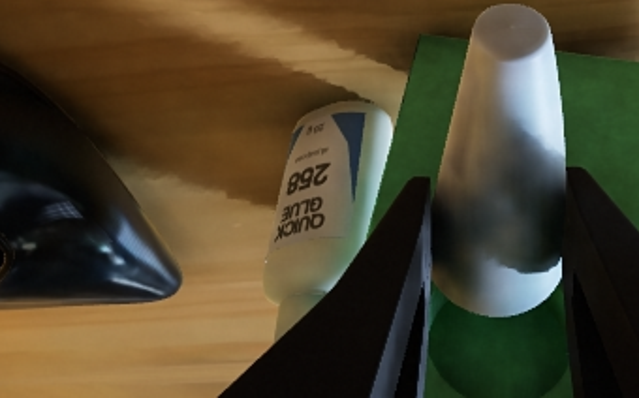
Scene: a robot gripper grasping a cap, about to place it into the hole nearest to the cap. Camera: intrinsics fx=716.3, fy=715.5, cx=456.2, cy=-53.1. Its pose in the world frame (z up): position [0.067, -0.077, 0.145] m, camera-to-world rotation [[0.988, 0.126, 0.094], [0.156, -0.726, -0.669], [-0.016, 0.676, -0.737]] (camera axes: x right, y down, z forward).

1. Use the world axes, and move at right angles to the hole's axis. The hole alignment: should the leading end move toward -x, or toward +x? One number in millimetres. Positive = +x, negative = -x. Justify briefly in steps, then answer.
Move to the right ≈ 2.4 mm, along [0.98, 0.15, 0.13]
Move further from the camera ≈ -0.9 mm, along [0.13, 0.02, -0.99]
x: 2.4 × 0.98 + -0.9 × 0.13 = 2.2 mm
Answer: 2.2

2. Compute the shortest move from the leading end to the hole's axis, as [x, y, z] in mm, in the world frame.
[2.2, 0.3, 1.2]

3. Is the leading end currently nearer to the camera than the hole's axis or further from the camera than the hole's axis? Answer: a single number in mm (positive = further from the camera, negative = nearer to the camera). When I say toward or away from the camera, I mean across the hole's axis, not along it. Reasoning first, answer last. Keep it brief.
Leading end at (494, 249), hole at (499, 325)
Gap along the axis ≈ 30.0 mm
Pushed straight in, it lands at (487, 318)
Its miss has a component of 5.1 px further from the camera
Scale that way ≈ 5.41 px/mm
Offset = 5.1 / 5.41 = 0.9 mm
Answer: 0.9

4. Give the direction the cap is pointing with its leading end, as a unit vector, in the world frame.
[0.16, -0.99, 0.00]

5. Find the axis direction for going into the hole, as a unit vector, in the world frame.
[0.15, -0.99, 0.00]

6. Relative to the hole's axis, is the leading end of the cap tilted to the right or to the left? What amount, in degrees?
0°

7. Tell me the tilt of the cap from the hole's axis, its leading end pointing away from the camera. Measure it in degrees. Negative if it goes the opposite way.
0
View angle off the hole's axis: 20°
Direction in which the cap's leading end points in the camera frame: [0.00, 0.73, 0.68]
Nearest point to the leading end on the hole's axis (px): (507, 257)
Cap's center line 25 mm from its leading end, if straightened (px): (501, 171)
